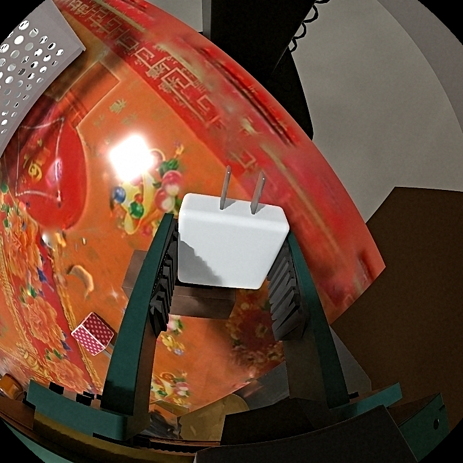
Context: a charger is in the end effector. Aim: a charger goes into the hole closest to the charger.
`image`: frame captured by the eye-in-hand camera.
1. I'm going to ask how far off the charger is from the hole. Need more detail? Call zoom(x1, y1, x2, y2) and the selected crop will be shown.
zoom(100, 100, 340, 340)
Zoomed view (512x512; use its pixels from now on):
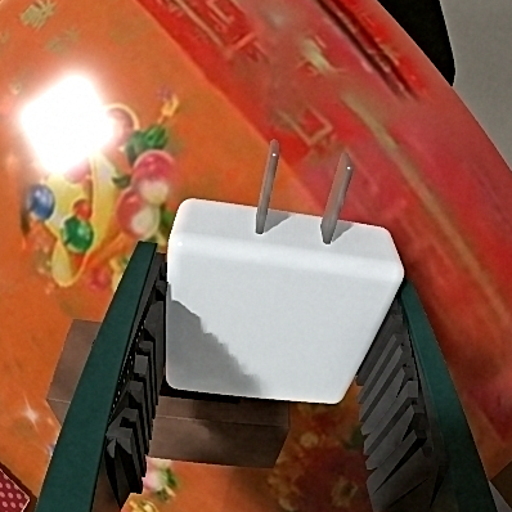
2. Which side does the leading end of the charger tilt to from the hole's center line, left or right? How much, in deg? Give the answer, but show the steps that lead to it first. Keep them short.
Leading end at (255, 376)
50 mm back along its center line: (297, 209)
If it were straight, that would be at (288, 221)
The difference has a component of 11.2 px right
At about 5.57 px/mm, that's 11.2 / 5.57 = 2.0 mm
Its tail end leans asin(2.0 / 50) = 2° that way, so its leading end points left
So: 2 degrees left
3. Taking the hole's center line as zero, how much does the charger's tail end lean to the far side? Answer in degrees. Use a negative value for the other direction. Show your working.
Leading end at (255, 376)
50 mm back along its center line: (297, 209)
If it were straight, that would be at (288, 221)
The difference has a component of 14.0 px to the far side
At about 3.43 px/mm, that's 14.0 / 3.43 = 4.1 mm
Its tail end leans asin(4.1 / 50) = 5° that way, so its leading end points to the near side
So: 5
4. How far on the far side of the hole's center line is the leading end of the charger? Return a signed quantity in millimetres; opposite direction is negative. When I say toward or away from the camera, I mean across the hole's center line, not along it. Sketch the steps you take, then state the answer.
Leading end at (255, 376), hole at (165, 368)
Gap along the axis ≈ 8.2 mm
Pushed straight in, it lands at (252, 391)
Its miss has a component of 18.2 px to the near side
Scale that way ≈ 3.11 px/mm
Offset = 18.2 / 3.11 = 5.9 mm
So: -5.9
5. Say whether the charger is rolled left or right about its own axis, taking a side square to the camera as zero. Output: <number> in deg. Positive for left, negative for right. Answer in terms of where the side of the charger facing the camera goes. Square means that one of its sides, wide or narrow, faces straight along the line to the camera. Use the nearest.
-11
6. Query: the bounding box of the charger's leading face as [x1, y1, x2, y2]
[166, 343, 339, 407]
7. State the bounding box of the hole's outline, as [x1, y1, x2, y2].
[80, 334, 248, 404]
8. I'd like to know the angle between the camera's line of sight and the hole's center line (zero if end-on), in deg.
33
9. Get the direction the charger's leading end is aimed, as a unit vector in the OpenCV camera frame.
[-0.19, 0.75, 0.64]
